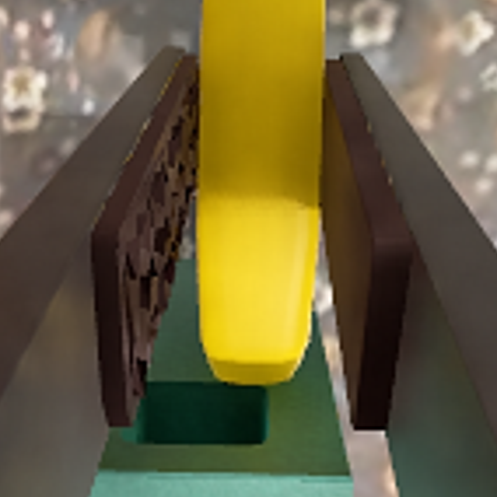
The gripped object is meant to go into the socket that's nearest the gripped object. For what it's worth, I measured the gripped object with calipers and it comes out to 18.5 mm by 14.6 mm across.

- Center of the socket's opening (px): [199, 410]
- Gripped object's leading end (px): [253, 368]
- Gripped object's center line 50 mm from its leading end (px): [262, 54]
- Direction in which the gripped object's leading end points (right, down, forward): [-0.03, 0.99, 0.12]
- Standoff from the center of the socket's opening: 2.2 mm
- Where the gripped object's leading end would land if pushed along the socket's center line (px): [253, 381]
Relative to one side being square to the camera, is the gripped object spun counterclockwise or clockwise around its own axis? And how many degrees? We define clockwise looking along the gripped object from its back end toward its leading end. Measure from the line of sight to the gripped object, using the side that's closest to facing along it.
Counterclockwise, 1°
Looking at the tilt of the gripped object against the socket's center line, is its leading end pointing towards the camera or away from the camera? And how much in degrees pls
Towards, 2°
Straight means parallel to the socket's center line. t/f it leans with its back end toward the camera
false
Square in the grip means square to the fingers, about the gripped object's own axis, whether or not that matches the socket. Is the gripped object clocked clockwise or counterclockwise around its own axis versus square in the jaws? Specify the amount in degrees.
Counterclockwise, 2°
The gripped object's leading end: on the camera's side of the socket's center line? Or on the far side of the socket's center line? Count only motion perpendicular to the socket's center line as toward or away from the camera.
Far side
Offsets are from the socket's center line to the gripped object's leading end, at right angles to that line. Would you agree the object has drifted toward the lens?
No
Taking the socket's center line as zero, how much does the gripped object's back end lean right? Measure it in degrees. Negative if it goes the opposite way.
-1
